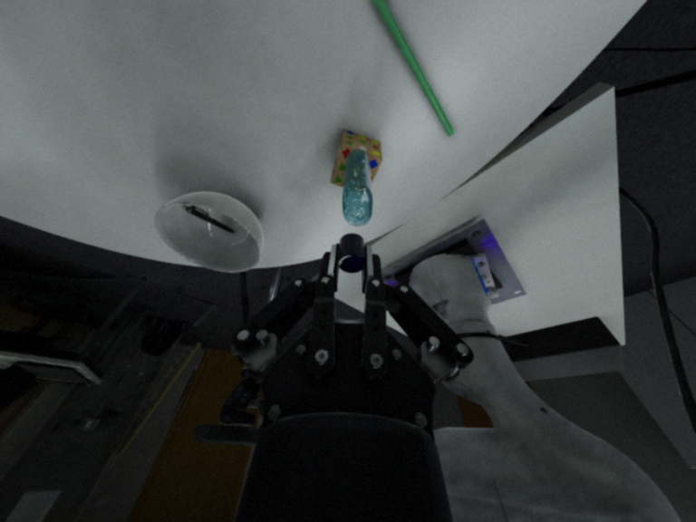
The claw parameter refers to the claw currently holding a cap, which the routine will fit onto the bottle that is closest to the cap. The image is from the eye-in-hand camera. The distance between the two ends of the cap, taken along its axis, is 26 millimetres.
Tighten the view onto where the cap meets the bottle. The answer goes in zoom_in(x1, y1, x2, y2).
zoom_in(320, 180, 420, 280)
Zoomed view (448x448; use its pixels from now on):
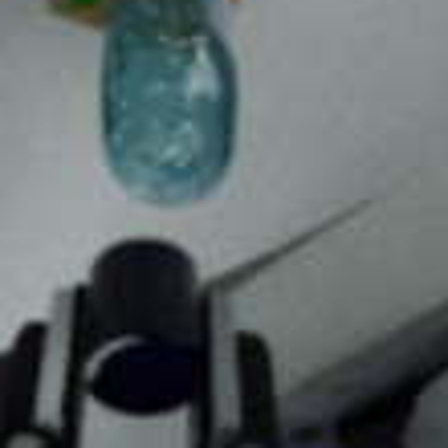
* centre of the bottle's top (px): (165, 131)
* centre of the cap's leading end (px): (143, 280)
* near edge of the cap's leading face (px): (144, 236)
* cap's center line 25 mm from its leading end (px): (144, 372)
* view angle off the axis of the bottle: 35 degrees
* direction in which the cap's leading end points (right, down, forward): [0.01, -0.74, 0.68]
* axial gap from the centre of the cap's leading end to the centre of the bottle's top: 39.3 mm
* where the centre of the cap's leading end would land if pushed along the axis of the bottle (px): (146, 159)
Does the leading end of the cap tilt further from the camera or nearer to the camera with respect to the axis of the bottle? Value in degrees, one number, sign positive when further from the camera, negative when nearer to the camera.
2
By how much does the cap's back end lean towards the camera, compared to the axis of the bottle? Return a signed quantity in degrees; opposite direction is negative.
2
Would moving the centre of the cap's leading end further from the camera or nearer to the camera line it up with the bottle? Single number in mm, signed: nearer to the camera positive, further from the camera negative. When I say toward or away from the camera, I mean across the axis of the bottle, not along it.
7.8
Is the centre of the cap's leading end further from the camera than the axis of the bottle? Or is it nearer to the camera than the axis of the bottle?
further
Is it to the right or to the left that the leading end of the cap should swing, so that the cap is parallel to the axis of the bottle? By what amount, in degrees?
right, 1 degree
